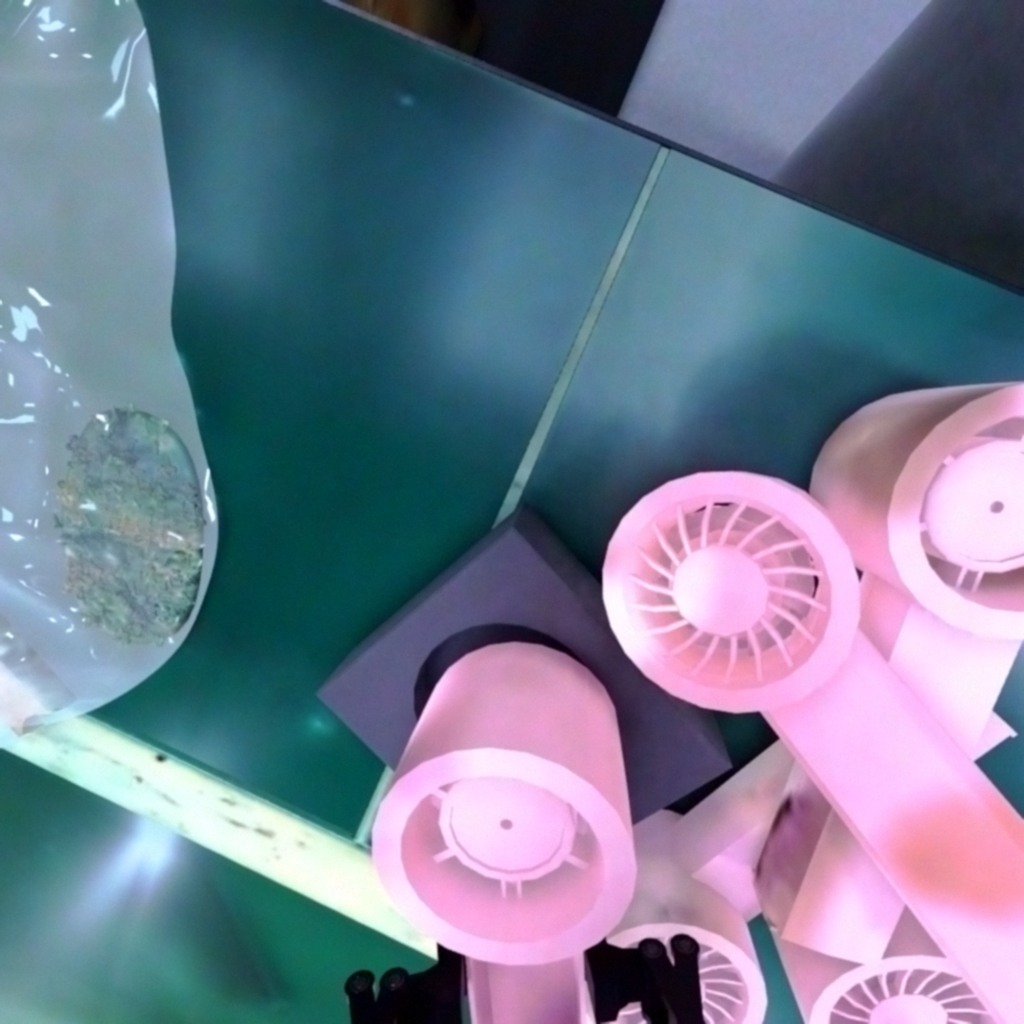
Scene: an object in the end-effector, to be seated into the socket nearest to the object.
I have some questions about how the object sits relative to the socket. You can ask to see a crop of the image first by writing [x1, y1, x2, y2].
[300, 530, 680, 910]
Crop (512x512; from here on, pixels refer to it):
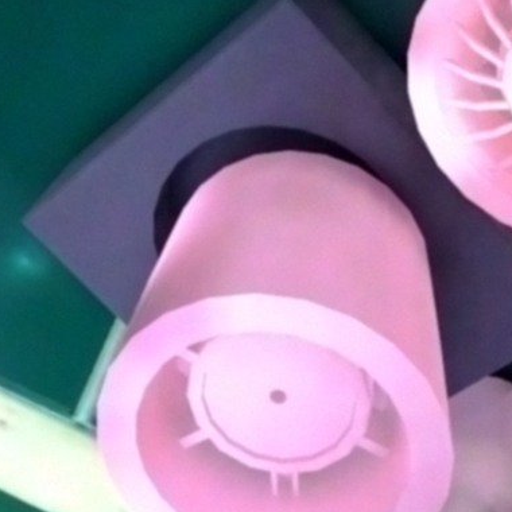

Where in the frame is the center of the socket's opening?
(277, 243)

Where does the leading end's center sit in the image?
(298, 268)

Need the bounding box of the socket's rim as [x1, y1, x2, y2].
[153, 125, 409, 352]

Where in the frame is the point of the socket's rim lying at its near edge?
(302, 129)

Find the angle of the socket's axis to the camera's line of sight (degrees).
36

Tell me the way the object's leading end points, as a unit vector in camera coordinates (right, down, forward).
[0.12, -0.25, 0.96]

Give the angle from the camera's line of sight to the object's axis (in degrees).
37

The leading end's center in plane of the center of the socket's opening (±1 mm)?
no

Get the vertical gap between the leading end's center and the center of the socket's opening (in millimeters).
8

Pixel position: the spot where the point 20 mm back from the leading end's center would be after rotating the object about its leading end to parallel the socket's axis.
(286, 330)

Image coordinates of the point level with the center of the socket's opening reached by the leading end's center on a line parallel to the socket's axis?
(302, 245)

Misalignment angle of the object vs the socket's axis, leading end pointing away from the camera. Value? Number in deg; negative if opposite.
+1

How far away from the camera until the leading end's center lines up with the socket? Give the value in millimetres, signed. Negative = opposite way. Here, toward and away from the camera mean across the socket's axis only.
+1

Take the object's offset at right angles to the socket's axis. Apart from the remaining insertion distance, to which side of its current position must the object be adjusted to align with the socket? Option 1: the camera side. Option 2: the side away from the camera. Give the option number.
2

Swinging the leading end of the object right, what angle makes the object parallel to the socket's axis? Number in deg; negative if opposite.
+1

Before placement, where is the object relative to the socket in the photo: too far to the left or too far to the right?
It's too far to the right.

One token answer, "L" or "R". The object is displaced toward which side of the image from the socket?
R
